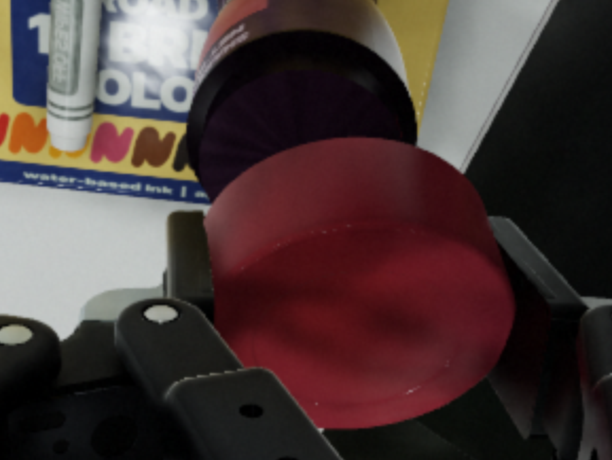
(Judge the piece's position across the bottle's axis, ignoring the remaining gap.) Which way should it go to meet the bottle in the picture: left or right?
Left

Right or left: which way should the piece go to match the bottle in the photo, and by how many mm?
Left, 6 mm

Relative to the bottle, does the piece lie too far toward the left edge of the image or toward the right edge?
It lies too far toward the right edge.

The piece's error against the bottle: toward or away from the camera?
Toward

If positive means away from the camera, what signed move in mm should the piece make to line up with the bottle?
+2 mm

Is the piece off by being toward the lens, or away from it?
Toward the lens, 2 mm.

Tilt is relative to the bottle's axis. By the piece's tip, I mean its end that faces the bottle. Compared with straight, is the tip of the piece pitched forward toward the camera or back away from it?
The tip is pitched forward toward the camera.

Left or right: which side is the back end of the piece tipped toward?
Right
